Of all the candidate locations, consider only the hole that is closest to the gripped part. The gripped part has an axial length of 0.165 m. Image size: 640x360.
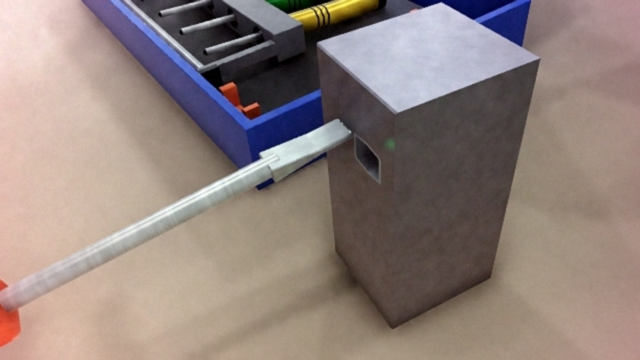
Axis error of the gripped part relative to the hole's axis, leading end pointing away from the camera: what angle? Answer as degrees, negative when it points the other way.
-4

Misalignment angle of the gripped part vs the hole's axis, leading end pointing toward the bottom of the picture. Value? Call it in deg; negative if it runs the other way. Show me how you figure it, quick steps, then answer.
Leading end at (345, 127)
50 mm back along its center line: (188, 208)
If it were straight, that would be at (180, 190)
The difference has a component of 19.2 px toward the bottom of the picture
At about 3.75 px/mm, that's 19.2 / 3.75 = 5.1 mm
Its tail end leans asin(5.1 / 50) = 6° that way, so its leading end points toward the top of the picture
So: -6

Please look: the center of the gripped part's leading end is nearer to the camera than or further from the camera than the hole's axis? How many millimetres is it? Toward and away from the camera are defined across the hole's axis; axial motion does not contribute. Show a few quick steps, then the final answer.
Leading end at (345, 127), hole at (367, 158)
Gap along the axis ≈ 0.6 mm
Pushed straight in, it lands at (347, 126)
Its miss has a component of 6.8 px further from the camera
Scale that way ≈ 1.31 px/mm
Offset = 6.8 / 1.31 = 5.2 mm
So: 5.2 mm further
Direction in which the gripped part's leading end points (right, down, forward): [0.86, -0.46, 0.22]
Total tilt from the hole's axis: 7 degrees
